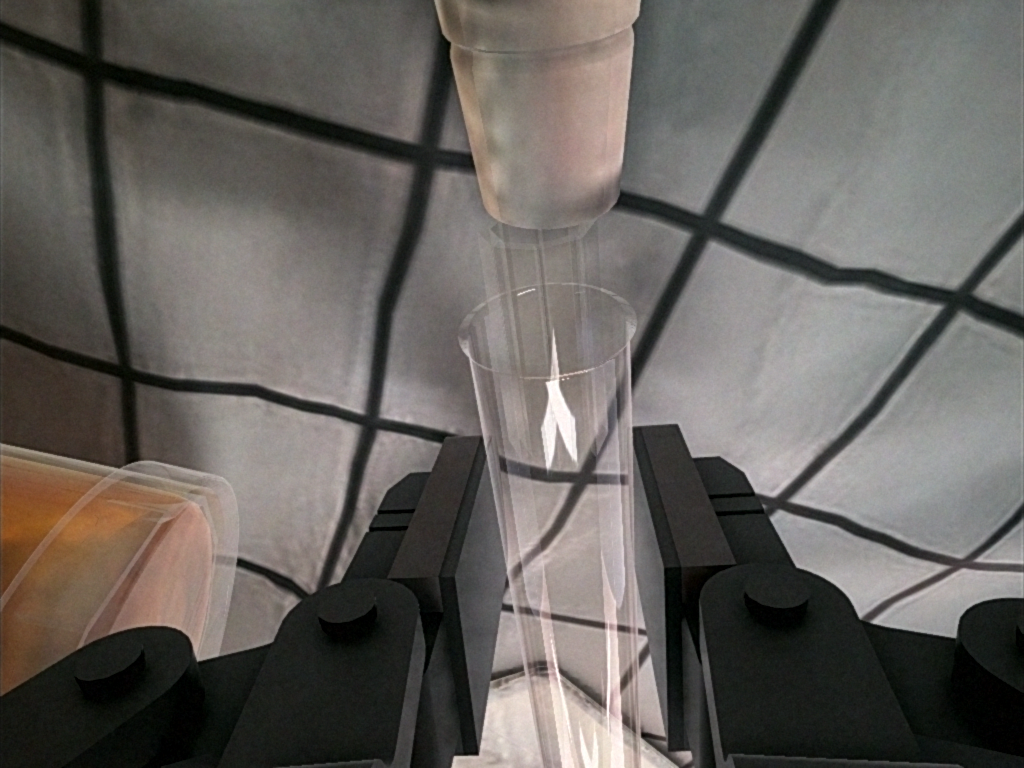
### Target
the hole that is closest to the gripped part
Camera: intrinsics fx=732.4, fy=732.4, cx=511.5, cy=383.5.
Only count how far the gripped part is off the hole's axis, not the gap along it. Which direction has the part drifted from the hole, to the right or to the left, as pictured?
It has drifted to the left.
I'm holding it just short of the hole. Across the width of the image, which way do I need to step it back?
To the right.
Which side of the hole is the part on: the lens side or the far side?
the lens side
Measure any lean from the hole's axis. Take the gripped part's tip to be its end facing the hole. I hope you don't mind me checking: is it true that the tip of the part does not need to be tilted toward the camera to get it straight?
No
